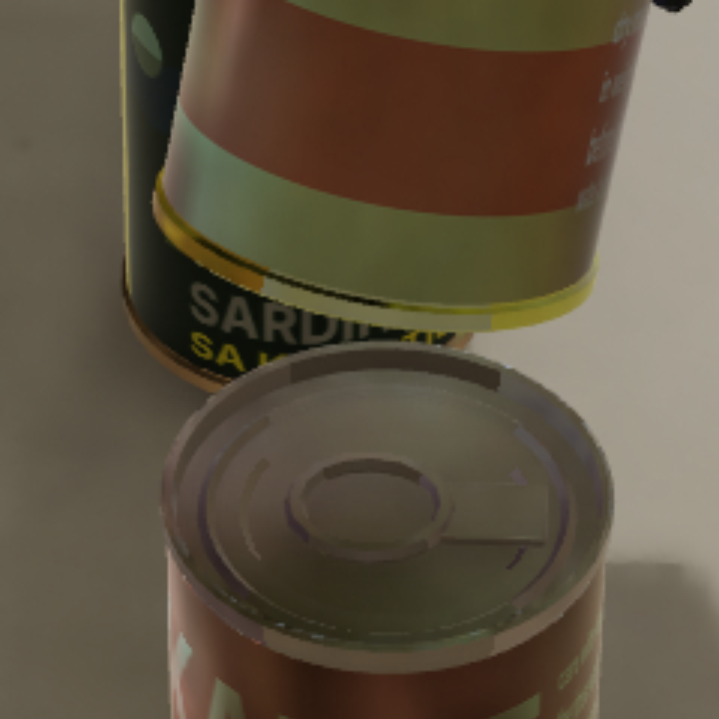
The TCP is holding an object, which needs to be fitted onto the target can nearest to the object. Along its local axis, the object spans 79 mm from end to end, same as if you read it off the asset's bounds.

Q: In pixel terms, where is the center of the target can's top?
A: [387, 489]
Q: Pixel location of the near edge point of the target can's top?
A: [384, 651]
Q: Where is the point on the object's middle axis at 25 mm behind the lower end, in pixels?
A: [411, 46]
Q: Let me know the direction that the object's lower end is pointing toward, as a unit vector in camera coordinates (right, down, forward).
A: [-0.17, 0.90, 0.40]
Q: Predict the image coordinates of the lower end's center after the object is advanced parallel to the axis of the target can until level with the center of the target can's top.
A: [372, 348]
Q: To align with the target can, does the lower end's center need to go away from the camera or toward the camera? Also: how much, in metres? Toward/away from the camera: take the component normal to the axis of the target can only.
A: Toward, 0.0248 m
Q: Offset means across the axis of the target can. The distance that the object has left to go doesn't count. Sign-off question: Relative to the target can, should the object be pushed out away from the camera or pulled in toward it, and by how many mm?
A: In toward the camera, 24.8 mm
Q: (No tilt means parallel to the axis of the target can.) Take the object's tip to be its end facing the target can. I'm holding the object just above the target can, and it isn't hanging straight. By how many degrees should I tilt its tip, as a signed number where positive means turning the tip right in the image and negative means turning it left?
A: 9°
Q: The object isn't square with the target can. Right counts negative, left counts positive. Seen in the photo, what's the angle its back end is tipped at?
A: -9°
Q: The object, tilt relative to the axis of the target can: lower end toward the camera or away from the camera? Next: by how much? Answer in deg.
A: Toward, 19°
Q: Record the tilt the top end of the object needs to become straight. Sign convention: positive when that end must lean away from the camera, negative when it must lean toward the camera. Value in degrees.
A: -19°
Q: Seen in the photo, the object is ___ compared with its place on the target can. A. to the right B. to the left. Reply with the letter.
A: B
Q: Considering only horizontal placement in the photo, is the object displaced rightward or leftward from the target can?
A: It's displaced leftward.
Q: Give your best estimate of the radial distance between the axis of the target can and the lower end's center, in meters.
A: 0.0249 m
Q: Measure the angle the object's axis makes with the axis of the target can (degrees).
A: 21°
